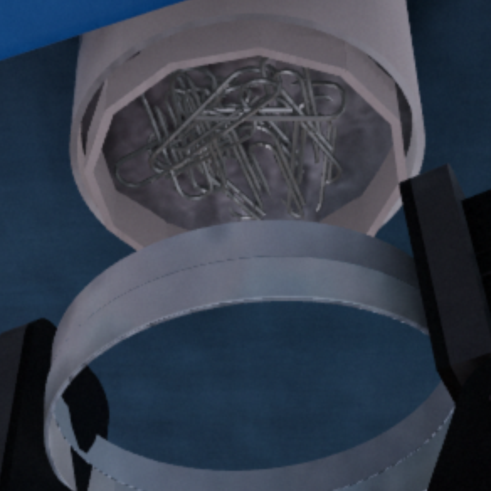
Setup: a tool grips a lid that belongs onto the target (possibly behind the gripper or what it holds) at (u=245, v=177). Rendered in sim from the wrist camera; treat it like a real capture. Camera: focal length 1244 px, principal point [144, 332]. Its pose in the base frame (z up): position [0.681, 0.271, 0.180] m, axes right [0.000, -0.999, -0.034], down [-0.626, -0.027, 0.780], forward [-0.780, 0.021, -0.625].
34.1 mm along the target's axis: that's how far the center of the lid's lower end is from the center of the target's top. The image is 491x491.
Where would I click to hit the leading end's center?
[252, 360]

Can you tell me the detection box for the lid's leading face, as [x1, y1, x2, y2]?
[51, 219, 455, 470]

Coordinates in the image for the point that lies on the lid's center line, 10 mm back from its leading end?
[258, 418]

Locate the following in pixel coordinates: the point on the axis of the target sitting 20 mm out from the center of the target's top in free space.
[248, 273]

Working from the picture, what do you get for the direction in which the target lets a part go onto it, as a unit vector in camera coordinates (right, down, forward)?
[0.03, -0.78, 0.63]

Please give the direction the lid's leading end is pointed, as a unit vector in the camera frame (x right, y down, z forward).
[-0.03, -0.77, 0.63]

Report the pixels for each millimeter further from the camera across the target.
4.6

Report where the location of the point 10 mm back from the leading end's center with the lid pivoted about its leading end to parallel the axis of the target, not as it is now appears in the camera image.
[254, 418]

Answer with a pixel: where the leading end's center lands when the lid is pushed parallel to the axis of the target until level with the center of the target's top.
[248, 190]

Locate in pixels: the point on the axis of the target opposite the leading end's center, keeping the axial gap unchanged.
[250, 348]

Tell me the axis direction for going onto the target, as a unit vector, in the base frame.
[0.00, 0.00, -1.00]

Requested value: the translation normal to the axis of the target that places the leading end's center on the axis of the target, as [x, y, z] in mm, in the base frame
[2.8, 0.6, 0.0]

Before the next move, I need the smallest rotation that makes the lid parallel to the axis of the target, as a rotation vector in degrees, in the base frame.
[-4, 0, 0]

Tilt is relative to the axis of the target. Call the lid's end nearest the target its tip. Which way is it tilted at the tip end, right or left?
left

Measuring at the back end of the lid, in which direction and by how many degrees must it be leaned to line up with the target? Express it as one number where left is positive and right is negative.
+3.6°

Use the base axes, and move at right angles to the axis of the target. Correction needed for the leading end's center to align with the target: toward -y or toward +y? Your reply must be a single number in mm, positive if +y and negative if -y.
0.6

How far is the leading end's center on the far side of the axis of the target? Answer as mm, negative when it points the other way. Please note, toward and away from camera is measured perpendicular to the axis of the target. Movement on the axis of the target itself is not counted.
2.9

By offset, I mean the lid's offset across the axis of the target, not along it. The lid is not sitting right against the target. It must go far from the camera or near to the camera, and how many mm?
Near to the camera, by 2.9 mm.

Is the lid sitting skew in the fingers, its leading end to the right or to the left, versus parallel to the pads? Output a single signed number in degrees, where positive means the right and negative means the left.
-0.5

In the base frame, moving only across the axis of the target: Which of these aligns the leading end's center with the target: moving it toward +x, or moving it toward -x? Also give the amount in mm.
+x, 2.8 mm
